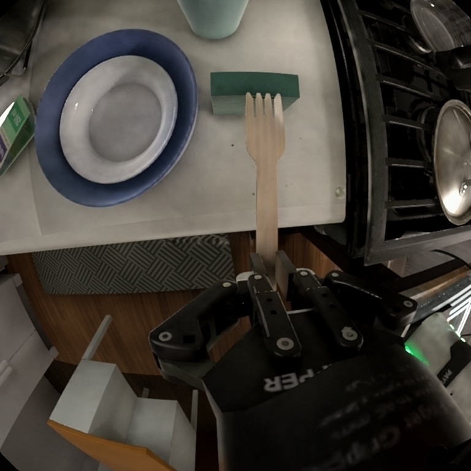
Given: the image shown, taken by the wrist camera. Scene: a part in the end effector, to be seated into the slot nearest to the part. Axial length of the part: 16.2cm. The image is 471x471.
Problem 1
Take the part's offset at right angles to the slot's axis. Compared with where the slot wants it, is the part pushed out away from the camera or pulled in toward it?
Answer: Pulled in
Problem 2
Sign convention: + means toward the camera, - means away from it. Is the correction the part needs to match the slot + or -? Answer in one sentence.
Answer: The correction is -.
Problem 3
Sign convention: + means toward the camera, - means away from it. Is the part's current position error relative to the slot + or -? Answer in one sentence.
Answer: The error is +.
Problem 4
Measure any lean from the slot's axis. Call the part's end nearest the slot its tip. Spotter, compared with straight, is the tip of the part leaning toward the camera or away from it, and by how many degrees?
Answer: Away from the camera, 3°
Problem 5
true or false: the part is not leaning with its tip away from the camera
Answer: false
